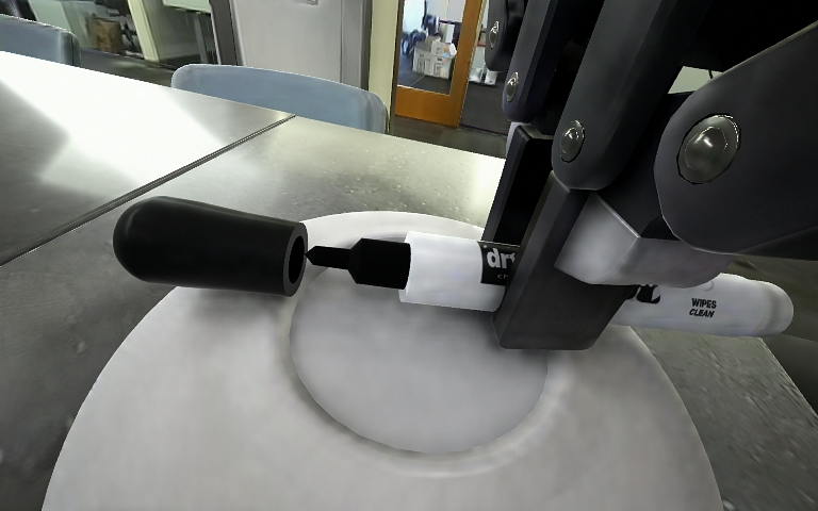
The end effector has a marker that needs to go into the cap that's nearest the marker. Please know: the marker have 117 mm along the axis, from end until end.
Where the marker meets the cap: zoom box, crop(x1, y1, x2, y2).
crop(190, 100, 420, 330)
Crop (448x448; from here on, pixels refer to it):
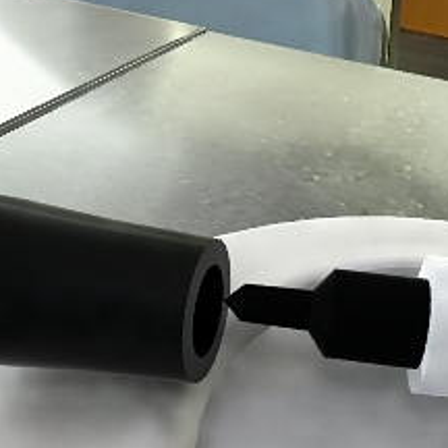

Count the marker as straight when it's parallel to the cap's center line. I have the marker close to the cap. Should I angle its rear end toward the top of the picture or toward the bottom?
Bottom

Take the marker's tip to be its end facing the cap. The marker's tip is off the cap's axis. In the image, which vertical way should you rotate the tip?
Up

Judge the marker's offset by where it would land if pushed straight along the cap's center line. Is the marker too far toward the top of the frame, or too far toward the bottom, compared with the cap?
Too far toward the top

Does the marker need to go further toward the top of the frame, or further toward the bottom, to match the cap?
Further toward the bottom

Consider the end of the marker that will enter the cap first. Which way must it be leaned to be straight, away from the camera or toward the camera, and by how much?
Away from the camera, 9°

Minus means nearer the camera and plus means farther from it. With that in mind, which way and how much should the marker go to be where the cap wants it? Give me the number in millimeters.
+6.0 mm

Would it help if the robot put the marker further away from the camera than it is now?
Yes

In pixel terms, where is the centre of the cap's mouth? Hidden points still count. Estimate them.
(208, 311)

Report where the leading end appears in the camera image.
(223, 299)

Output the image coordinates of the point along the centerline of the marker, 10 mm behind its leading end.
(319, 311)

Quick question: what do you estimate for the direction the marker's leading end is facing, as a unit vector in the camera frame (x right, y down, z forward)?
[-0.97, -0.12, -0.19]

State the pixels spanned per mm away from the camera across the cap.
2.6

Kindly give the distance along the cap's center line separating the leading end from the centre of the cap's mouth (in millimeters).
3.0

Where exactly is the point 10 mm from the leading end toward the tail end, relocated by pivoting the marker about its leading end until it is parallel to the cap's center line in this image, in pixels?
(318, 314)

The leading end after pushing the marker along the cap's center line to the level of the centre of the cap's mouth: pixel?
(194, 295)
